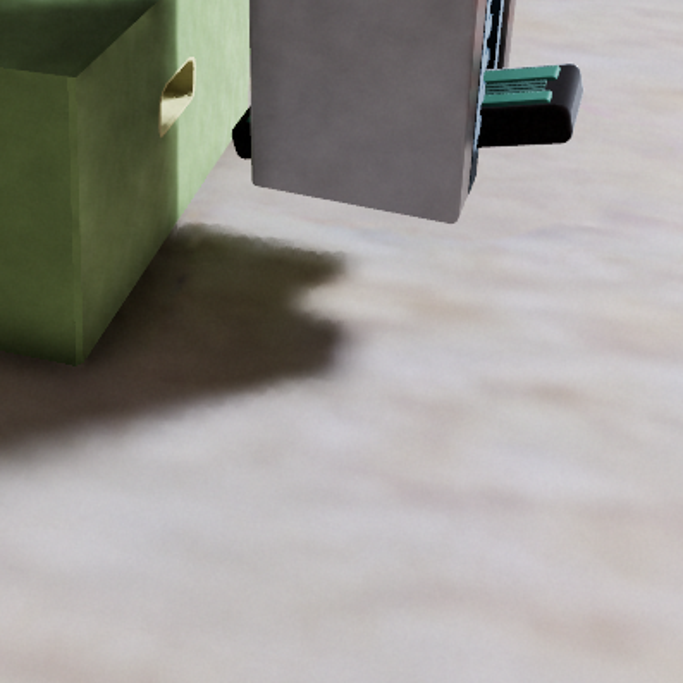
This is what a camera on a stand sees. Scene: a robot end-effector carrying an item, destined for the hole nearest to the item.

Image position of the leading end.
(248, 122)
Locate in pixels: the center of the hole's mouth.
(178, 93)
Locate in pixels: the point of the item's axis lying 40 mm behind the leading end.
(577, 101)
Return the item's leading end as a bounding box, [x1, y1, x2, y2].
[226, 84, 269, 163]
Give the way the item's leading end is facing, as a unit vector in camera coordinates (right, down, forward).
[-0.89, 0.07, 0.46]
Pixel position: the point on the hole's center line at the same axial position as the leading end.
(249, 103)
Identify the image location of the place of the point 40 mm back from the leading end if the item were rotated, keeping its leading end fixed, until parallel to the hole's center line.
(579, 168)
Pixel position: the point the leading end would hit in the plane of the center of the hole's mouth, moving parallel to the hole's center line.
(177, 113)
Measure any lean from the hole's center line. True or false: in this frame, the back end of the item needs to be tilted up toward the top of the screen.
False
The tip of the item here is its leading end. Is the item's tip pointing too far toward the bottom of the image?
Yes
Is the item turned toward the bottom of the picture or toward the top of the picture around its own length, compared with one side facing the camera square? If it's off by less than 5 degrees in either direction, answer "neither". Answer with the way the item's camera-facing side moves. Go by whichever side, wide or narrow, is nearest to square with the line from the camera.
Down
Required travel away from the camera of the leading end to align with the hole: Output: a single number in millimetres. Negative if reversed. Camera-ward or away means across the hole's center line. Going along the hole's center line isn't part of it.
-1
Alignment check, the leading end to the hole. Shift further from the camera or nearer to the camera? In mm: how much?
Nearer, 1 mm
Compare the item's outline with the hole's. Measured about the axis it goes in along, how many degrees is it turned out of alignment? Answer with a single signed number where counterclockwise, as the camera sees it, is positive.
+5 degrees
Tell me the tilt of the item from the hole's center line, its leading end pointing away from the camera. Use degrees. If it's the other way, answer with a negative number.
12
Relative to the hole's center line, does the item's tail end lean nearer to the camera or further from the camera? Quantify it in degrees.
Nearer, 12 degrees
